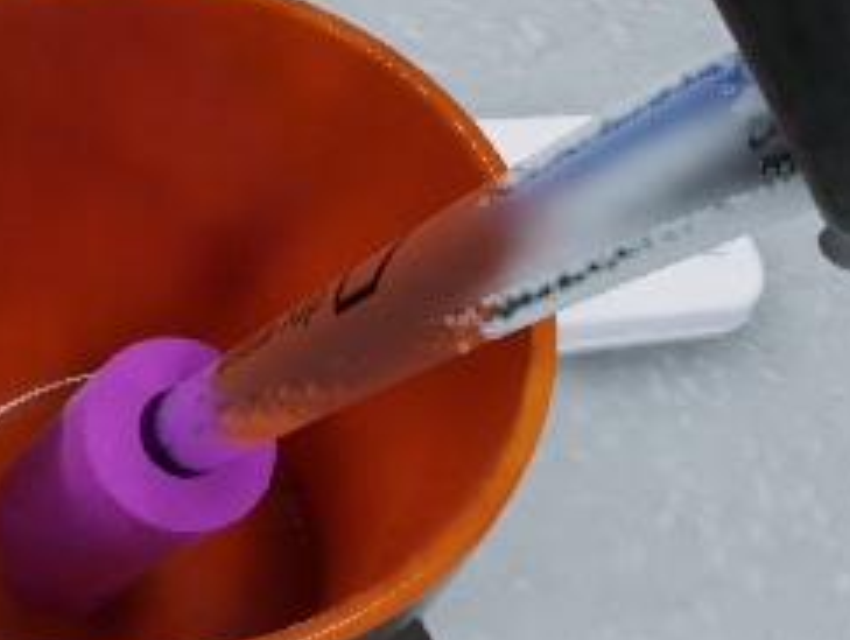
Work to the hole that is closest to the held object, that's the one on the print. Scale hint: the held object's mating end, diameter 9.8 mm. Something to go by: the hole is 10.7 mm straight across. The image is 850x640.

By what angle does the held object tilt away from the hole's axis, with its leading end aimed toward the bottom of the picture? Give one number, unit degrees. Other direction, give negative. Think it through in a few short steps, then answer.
Leading end at [195, 428]
50 mm back along its center line: [409, 307]
If it were straight, that would be at [442, 255]
The difference has a component of 58.2 px toward the bottom of the picture
At about 11.53 px/mm, that's 58.2 / 11.53 = 5.0 mm
Its back end leans asin(5.0 / 50) = 6° that way, so its leading end points toward the top of the picture
Answer: -6
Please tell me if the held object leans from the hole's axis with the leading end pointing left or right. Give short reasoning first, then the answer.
Leading end at [195, 428]
50 mm back along its center line: [409, 307]
If it were straight, that would be at [442, 255]
The difference has a component of 33.9 px left
At about 11.28 px/mm, that's 33.9 / 11.28 = 3.0 mm
Its back end leans asin(3.0 / 50) = 3° that way, so its leading end points right
Answer: right
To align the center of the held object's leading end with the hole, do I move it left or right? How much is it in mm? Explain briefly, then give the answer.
Leading end at [195, 428], hole at [183, 432]
Gap along the axis ≈ 2.0 mm
Pushed straight in, it lands at [188, 433]
Its miss has a component of 4.9 px right
Scale that way ≈ 8.32 px/mm
Offset = 4.9 / 8.32 = 0.6 mm
Answer: 0.6 mm left
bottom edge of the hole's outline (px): [182, 478]
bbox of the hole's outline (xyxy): [138, 388, 227, 477]
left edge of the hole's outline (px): [138, 427]
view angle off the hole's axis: 28 degrees
